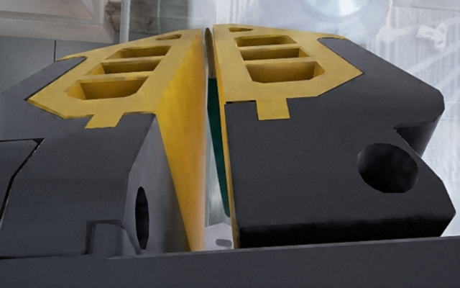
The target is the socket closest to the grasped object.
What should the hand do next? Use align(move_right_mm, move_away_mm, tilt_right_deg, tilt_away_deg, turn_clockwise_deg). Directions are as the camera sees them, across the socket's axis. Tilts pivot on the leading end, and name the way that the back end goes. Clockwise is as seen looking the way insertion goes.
align(0.2, 0.0, 11, 21, 0)
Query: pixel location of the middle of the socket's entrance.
x=223, y=243
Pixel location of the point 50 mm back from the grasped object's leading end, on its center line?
x=218, y=129
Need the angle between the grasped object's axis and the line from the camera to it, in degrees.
33°
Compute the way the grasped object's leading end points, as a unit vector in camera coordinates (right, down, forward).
[0.07, 0.69, 0.72]
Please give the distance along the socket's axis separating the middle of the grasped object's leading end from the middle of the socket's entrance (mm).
14.6 mm
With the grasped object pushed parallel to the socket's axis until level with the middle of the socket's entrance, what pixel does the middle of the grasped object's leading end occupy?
x=223, y=242
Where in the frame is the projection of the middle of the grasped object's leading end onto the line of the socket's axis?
x=229, y=216
